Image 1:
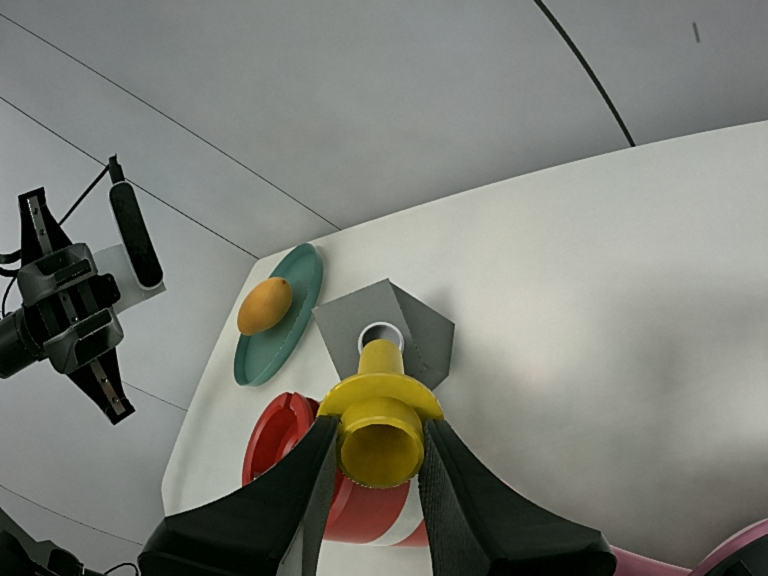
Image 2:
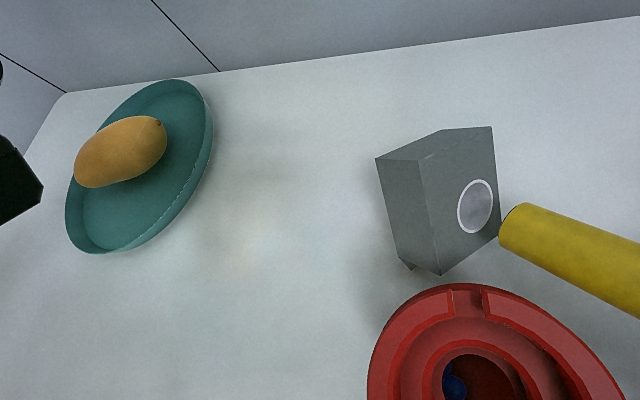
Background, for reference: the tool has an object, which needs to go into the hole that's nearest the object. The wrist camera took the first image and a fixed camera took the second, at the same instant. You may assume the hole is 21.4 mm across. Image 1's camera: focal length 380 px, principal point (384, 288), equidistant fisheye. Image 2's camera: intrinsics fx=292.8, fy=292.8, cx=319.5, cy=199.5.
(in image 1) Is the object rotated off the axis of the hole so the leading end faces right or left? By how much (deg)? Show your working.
Leading end at (381, 358)
50 mm back along its center line: (380, 409)
If it were straight, that would be at (380, 380)
The difference has a component of 0.5 px left
At about 2.84 px/mm, that's 0.5 / 2.84 = 0.2 mm
Its tail end leans asin(0.2 / 50) = 0° that way
Answer: 0°
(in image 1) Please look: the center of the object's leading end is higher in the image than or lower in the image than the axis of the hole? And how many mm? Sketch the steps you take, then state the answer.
Leading end at (381, 358), hole at (381, 344)
Gap along the axis ≈ 17.0 mm
Pushed straight in, it lands at (381, 353)
Its miss has a component of 8.3 px down in the image
Scale that way ≈ 1.89 px/mm
Offset = 8.3 / 1.89 = 4.4 mm
Answer: 4.4 mm lower
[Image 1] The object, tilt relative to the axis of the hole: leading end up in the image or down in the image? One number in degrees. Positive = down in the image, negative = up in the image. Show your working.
Leading end at (381, 358)
50 mm back along its center line: (380, 409)
If it were straight, that would be at (380, 380)
The difference has a component of 29.8 px down in the image
At about 2.71 px/mm, that's 29.8 / 2.71 = 11.0 mm
Its tail end leans asin(11.0 / 50) = 13° that way, so its leading end points up in the image
Answer: -13
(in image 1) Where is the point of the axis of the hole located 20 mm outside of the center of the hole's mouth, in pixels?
(380, 350)
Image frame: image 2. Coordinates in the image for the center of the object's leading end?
(514, 224)
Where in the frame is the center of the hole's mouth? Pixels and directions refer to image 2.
(475, 206)
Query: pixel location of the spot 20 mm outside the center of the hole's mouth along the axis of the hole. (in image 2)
(524, 215)
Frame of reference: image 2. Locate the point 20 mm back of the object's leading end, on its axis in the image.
(572, 250)
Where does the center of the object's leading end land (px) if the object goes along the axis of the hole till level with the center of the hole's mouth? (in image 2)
(474, 216)
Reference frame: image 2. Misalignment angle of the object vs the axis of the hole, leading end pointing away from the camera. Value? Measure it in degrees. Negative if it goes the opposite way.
-2
